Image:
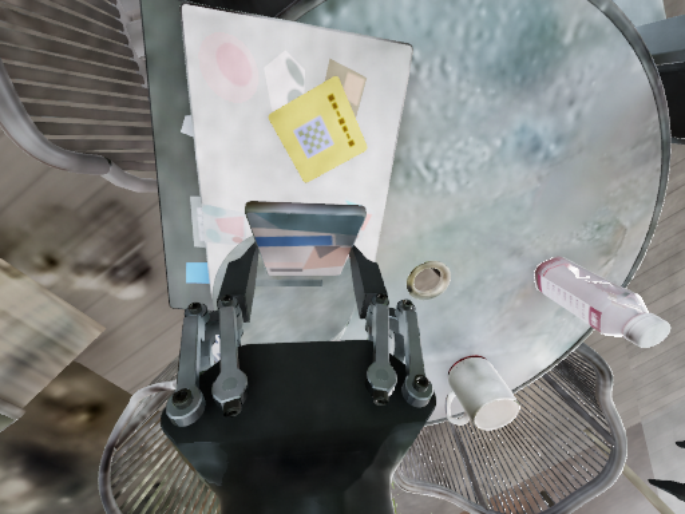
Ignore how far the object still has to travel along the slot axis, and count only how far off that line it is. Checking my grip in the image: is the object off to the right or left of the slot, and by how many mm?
Right, 15.0 mm
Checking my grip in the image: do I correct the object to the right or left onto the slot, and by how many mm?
Left, 15.0 mm
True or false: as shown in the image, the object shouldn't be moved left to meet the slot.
False
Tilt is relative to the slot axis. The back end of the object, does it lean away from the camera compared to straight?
No
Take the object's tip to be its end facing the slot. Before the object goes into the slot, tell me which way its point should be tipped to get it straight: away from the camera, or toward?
Toward
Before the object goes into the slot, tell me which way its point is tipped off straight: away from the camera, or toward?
Away
